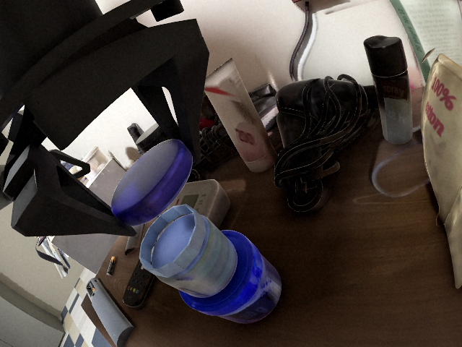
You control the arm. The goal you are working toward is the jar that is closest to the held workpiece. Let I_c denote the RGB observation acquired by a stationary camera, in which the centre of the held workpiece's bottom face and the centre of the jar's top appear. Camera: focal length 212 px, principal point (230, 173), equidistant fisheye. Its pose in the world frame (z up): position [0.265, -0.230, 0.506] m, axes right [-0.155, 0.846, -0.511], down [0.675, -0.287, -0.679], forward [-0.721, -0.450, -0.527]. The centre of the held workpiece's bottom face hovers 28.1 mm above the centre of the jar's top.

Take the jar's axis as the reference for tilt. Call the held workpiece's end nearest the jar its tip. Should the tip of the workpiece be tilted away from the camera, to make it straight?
No
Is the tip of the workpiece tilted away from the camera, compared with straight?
Yes
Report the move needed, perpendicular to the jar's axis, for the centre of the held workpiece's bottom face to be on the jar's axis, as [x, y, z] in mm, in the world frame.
[15.3, -11.6, 0.0]
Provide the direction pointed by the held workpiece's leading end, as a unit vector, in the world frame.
[-0.05, -0.05, -1.00]
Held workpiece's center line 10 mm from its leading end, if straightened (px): (145, 176)
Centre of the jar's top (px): (165, 235)
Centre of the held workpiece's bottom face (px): (156, 187)
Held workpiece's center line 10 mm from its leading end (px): (145, 176)
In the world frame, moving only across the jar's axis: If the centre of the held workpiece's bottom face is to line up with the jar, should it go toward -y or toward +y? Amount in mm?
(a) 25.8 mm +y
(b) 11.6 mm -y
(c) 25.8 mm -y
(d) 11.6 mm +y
b
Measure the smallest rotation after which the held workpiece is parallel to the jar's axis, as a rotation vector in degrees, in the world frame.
[3, -3, 0]
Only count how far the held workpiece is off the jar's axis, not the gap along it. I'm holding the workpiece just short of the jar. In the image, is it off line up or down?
up
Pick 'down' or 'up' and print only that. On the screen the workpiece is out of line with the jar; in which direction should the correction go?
down
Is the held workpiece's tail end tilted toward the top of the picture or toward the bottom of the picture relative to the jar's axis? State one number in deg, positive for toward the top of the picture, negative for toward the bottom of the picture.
-1
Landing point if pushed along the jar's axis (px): (184, 214)
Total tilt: 4°
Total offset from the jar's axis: 19.2 mm
